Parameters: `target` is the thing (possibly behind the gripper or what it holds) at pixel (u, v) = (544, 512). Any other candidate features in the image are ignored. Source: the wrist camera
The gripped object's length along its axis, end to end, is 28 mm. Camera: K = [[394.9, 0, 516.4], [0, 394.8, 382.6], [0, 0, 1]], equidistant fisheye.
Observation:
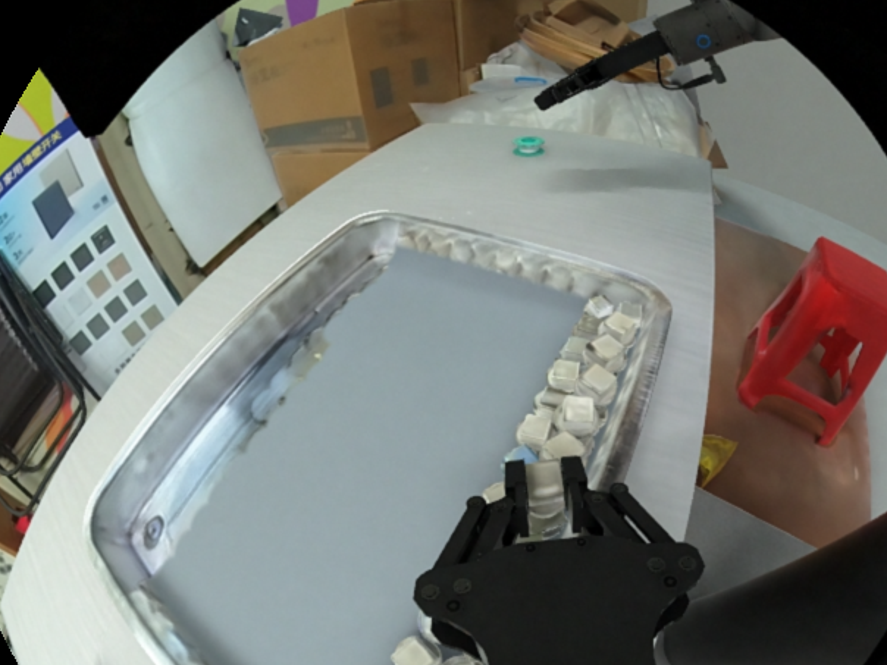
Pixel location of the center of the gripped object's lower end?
(542, 501)
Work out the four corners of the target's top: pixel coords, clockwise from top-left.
(521, 501), (555, 490), (569, 521), (534, 534)
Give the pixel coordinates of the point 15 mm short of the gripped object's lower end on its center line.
(543, 489)
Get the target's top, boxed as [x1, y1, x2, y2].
[521, 490, 569, 534]
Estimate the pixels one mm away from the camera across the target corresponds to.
1.7
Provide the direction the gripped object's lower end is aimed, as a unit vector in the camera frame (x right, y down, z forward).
[0.04, 0.62, 0.78]
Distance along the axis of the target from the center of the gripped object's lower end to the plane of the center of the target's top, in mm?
Hard to tell at this size: probably 13 to 37 mm. A closer look would help.
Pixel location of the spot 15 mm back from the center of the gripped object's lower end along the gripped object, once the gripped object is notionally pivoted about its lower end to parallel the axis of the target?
(544, 490)
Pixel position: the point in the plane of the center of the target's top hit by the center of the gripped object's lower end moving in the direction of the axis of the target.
(541, 515)
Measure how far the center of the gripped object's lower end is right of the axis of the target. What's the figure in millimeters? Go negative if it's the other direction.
-1.8
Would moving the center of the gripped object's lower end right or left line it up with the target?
Right
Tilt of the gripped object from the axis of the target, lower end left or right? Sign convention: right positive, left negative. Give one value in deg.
1
